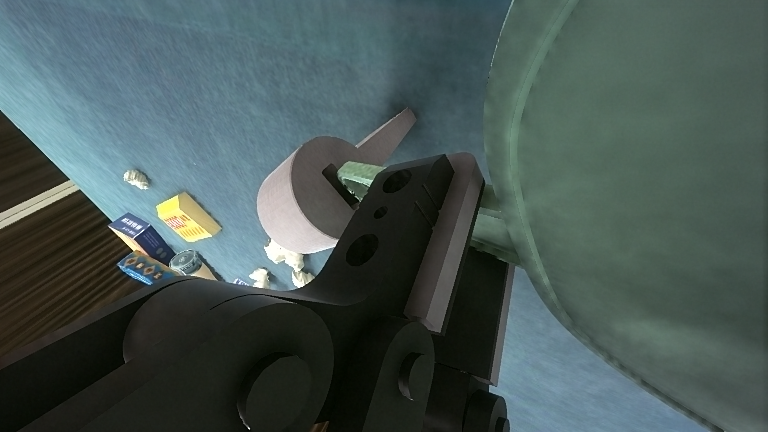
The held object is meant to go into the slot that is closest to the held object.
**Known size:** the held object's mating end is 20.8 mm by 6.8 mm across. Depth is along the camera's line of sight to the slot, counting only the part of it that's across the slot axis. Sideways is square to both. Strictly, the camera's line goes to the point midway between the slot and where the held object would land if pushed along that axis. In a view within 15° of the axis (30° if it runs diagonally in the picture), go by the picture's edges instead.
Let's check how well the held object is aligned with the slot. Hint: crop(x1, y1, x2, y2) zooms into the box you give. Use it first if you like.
crop(280, 120, 380, 220)
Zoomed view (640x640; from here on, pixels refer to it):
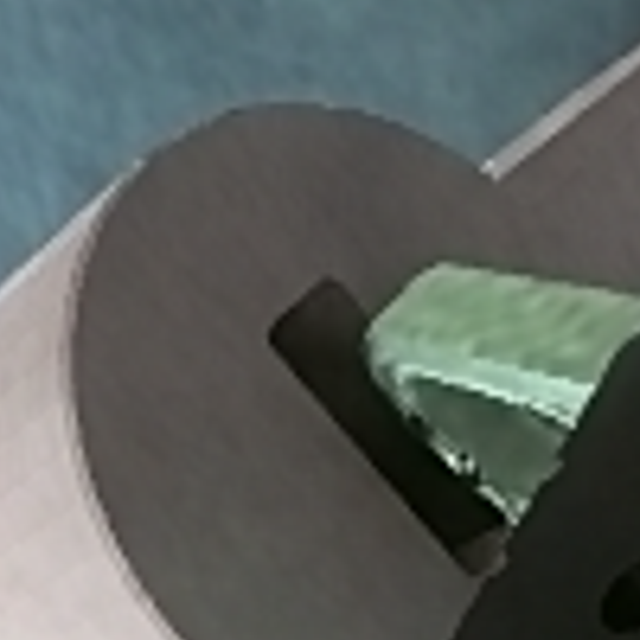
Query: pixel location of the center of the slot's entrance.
[403, 428]
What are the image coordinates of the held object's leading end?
[435, 390]
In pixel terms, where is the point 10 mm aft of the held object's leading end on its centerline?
[511, 413]
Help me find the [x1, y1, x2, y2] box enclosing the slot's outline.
[260, 270, 532, 584]
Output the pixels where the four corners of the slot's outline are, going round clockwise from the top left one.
[260, 334], [331, 270], [532, 514], [474, 584]
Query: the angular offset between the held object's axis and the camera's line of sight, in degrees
30.1 deg
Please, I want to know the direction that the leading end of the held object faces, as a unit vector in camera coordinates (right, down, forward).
[-0.59, -0.24, 0.77]
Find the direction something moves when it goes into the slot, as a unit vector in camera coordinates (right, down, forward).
[-0.66, 0.24, 0.71]
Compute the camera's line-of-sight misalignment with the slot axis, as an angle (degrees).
39.6 deg
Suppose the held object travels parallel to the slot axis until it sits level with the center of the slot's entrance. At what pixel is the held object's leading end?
[404, 407]
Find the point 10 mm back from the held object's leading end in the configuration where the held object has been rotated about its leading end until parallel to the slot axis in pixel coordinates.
[524, 339]
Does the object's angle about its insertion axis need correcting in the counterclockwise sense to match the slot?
No.
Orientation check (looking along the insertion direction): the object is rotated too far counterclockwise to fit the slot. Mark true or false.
True
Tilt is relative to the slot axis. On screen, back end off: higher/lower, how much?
Lower, 21.4°
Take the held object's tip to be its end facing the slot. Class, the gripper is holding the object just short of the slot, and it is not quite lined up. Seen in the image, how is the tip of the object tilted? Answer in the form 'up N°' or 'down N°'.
up 21.4°
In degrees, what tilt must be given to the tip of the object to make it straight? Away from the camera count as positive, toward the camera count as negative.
-19.1°
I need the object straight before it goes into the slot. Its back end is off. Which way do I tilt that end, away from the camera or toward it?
Away from the camera.
